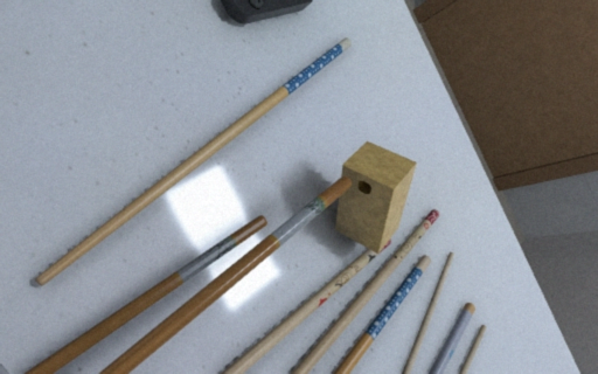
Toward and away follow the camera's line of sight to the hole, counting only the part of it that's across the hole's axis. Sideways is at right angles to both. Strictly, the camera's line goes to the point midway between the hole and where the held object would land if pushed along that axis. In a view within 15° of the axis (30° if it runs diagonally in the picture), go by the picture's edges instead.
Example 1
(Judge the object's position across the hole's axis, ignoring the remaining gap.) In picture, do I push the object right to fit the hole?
Yes
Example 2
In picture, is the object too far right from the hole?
No
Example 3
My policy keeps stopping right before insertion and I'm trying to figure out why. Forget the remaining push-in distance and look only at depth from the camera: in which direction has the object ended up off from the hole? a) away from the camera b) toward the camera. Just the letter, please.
b
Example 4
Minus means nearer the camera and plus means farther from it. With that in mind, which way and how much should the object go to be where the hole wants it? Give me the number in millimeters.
+1.6 mm
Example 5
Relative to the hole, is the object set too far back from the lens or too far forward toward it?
Too far forward toward the lens, 1.6 mm.
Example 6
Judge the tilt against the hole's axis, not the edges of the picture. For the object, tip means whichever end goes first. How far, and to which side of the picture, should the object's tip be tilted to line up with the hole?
4.4° to the left
